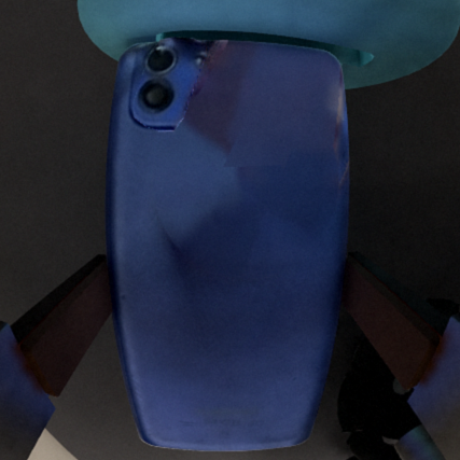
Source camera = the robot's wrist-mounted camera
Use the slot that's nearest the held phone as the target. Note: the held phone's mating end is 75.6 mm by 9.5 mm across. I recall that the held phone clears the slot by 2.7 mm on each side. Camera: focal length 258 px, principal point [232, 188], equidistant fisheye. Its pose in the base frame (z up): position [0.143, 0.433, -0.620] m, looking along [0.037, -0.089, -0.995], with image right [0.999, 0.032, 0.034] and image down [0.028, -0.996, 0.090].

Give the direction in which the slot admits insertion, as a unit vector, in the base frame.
[0.00, 1.00, 0.00]

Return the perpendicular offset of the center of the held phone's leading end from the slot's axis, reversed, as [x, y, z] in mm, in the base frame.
[13.9, 0.0, -4.6]

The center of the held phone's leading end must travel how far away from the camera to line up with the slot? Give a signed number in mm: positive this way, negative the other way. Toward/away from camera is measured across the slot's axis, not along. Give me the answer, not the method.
5.9

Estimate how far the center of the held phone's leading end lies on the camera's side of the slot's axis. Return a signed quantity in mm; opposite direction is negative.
5.9

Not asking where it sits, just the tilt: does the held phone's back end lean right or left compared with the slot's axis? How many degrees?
Right, 1 deg

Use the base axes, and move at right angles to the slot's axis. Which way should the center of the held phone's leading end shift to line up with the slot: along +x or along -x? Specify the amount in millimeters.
+x, 13.9 mm

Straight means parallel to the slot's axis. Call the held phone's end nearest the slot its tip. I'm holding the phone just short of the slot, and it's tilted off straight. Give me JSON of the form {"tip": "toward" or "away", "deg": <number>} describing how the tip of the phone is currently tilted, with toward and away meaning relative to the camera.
{"tip": "away", "deg": 6}

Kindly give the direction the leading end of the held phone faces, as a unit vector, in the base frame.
[-0.01, 0.99, -0.11]

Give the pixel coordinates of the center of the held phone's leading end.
[231, 42]

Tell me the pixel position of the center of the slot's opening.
[270, 44]

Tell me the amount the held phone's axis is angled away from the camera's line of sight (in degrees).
56 deg

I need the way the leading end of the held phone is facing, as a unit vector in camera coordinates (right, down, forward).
[0.02, -1.00, 0.02]

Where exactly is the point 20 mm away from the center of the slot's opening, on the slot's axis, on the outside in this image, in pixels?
[270, 96]

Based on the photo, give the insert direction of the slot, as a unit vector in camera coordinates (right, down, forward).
[0.03, -1.00, -0.09]

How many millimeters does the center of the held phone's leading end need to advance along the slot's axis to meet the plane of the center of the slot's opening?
3.0 mm

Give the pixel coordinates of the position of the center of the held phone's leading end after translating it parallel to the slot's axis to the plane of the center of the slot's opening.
[231, 35]

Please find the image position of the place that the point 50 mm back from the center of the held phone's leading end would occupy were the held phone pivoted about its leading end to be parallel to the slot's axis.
[226, 194]

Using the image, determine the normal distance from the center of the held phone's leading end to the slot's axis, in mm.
14.6 mm
